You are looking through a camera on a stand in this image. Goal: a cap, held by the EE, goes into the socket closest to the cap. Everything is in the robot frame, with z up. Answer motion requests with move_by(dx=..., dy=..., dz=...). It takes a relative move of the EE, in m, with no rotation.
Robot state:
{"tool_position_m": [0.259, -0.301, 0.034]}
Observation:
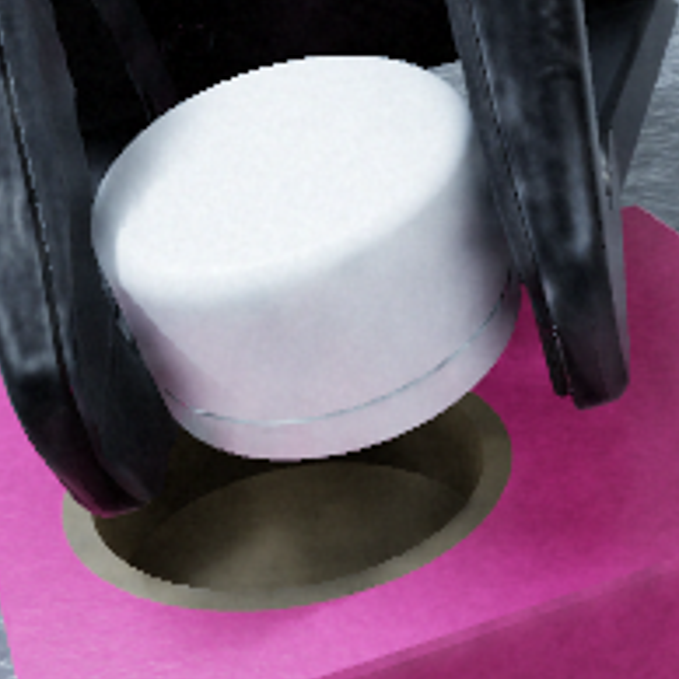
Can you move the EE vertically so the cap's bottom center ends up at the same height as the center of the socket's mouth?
move_by(dx=0.000, dy=0.000, dz=-0.010)
